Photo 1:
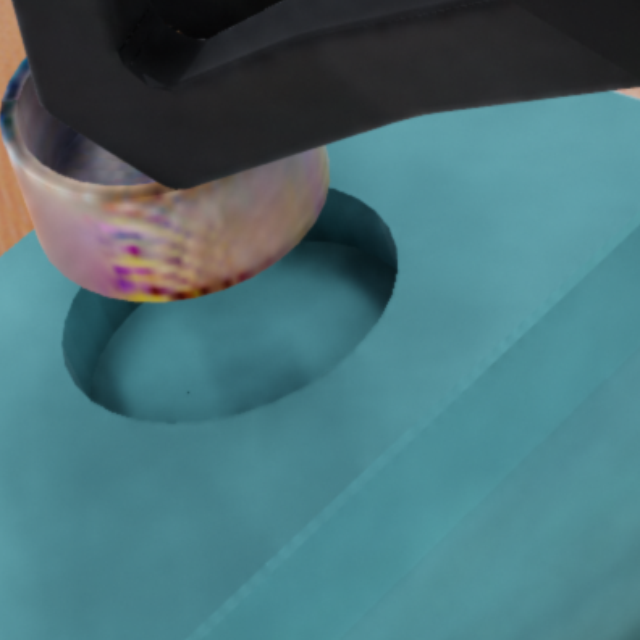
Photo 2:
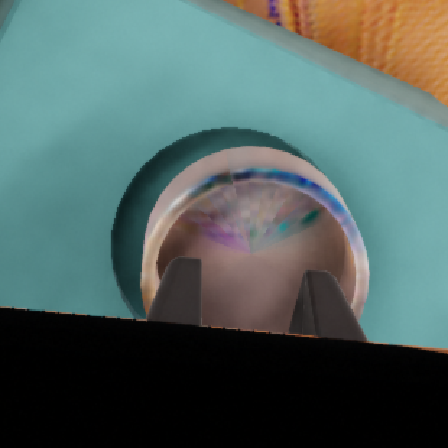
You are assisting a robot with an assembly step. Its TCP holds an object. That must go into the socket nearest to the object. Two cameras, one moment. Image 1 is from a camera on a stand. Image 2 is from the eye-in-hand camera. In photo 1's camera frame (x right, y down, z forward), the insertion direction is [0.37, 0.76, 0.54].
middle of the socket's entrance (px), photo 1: (226, 296)
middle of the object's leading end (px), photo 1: (180, 191)
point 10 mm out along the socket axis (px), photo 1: (191, 215)
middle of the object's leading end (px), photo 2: (250, 249)
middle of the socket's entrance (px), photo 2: (230, 245)
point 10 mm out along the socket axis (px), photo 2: (238, 255)
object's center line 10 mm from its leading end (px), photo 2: (254, 273)
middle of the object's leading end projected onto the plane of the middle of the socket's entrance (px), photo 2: (240, 238)
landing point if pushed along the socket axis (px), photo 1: (221, 286)

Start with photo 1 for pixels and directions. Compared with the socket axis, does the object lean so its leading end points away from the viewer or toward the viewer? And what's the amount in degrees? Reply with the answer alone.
away, 8 degrees

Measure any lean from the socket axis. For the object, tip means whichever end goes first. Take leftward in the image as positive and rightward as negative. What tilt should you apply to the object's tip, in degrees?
-5°

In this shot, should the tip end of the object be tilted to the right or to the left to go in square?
It should be tilted to the right.

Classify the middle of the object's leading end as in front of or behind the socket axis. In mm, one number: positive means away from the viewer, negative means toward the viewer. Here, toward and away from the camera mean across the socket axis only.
1.6
